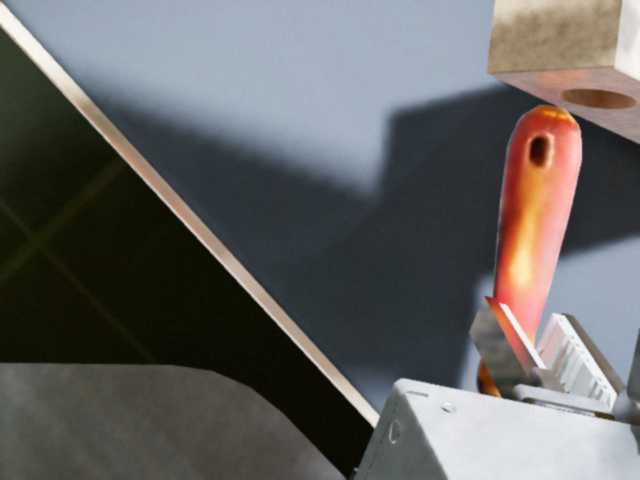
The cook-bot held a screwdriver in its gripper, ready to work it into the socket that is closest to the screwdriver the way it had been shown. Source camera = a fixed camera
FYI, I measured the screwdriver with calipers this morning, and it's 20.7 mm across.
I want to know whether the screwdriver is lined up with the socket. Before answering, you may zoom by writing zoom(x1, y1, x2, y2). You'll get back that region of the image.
zoom(310, 0, 640, 330)
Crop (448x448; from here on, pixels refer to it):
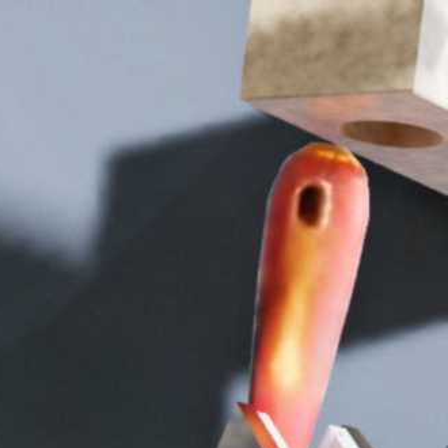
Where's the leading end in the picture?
[329, 146]
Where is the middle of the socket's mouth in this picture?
[390, 134]
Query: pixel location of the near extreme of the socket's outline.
[392, 121]
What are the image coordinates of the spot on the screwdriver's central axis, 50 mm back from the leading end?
[287, 386]
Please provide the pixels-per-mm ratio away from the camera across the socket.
1.1
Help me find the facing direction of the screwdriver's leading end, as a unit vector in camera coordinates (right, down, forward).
[0.18, -0.98, 0.06]
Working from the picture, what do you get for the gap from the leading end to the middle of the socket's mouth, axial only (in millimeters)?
5.0 mm
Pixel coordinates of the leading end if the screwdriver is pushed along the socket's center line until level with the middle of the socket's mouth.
[332, 122]
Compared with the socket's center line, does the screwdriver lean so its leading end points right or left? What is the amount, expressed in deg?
Right, 3.2 degrees
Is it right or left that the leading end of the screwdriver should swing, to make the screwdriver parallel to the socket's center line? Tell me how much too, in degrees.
Left, 3.2 degrees
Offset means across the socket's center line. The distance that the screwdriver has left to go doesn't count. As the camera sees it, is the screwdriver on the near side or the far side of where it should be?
the near side
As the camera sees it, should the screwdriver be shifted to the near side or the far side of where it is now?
the far side
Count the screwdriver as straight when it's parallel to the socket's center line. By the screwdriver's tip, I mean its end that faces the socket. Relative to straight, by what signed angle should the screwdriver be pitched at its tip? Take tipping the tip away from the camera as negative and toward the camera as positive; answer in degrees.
-5.3°
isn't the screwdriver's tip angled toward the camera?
yes
